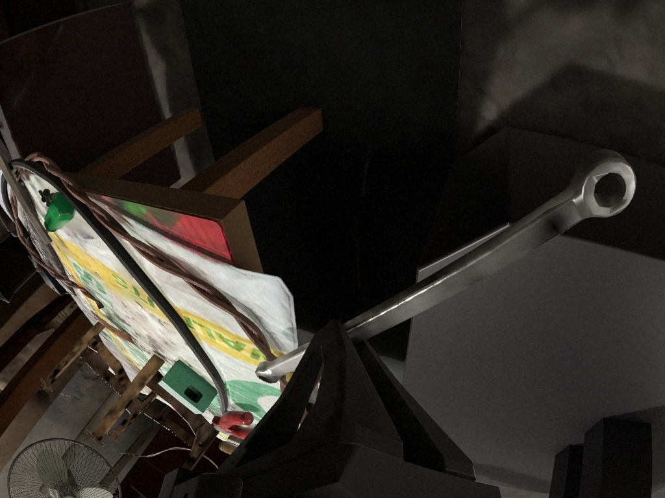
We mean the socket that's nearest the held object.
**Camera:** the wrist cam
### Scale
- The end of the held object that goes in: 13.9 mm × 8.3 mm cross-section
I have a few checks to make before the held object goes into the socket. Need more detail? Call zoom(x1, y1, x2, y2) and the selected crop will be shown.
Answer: zoom(140, 300, 320, 480)
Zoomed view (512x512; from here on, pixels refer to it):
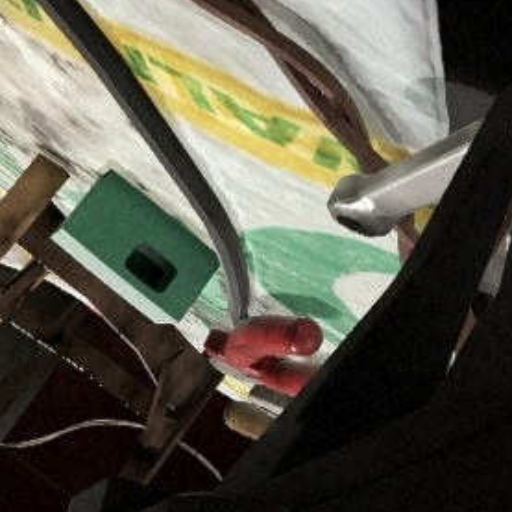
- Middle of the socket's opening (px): (151, 267)
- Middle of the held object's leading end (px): (347, 213)
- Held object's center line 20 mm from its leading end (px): (396, 192)
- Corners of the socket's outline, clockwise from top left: (141, 238), (180, 269), (160, 296), (121, 265)
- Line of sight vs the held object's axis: 30°
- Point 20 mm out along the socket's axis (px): (161, 265)
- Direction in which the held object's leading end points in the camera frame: [-0.61, 0.49, 0.62]
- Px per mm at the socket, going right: 2.5
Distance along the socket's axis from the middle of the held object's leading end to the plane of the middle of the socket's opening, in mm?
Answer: Unclear when looking along the axis: about 186 to 227 mm. A side view would settle it.
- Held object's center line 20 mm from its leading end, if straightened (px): (388, 201)
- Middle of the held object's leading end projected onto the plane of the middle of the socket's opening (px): (149, 268)
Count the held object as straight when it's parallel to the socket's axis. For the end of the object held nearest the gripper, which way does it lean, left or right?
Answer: right
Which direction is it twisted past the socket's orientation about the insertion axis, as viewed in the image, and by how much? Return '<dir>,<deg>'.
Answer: counterclockwise,6
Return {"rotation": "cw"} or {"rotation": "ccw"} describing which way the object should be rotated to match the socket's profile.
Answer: {"rotation": "cw"}
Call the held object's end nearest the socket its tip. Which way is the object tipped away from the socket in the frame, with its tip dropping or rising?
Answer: dropping
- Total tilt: 7°
